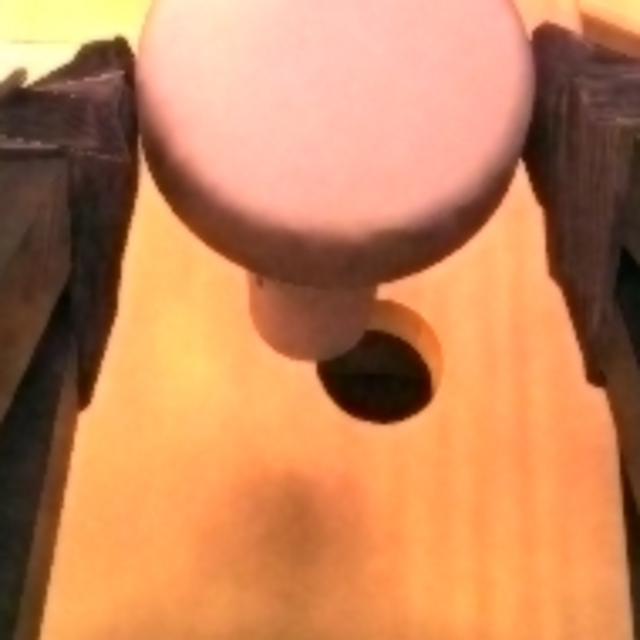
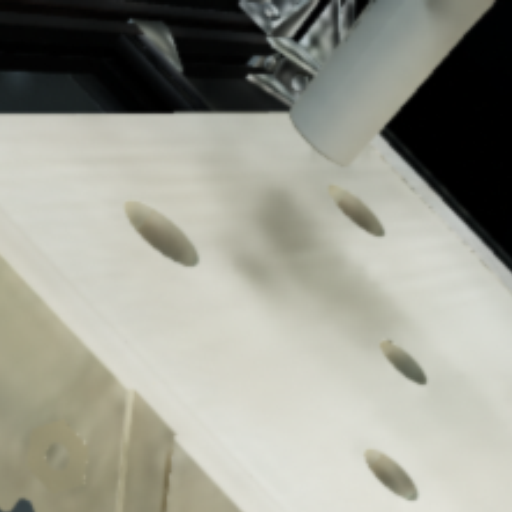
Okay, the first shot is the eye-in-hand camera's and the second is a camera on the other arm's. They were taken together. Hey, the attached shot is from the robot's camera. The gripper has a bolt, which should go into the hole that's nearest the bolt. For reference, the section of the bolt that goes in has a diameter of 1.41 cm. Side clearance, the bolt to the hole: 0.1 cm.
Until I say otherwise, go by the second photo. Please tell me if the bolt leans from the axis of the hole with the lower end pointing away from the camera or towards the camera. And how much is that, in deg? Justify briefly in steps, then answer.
Lower end at [319, 138]
20 mm back along its center line: [396, 42]
If it were straight, that would be at [396, 41]
The difference has a component of 0.5 px towards the camera
At about 1.36 px/mm, that's 0.5 / 1.36 = 0.4 mm
Its back end leans asin(0.4 / 20) = 1° that way, so its lower end points away from the camera
Final answer: away, 1°
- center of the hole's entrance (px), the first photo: [380, 360]
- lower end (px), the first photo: [310, 303]
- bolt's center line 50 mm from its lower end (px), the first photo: [333, 86]
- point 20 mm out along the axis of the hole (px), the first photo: [394, 303]
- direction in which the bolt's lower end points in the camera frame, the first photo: [-0.01, 0.55, 0.83]
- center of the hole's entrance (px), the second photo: [161, 233]
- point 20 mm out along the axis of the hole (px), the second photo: [230, 143]
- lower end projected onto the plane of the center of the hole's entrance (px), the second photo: [212, 273]
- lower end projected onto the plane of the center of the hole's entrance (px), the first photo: [298, 389]
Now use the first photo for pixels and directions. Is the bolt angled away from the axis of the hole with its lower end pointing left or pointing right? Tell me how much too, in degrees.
right, 1°
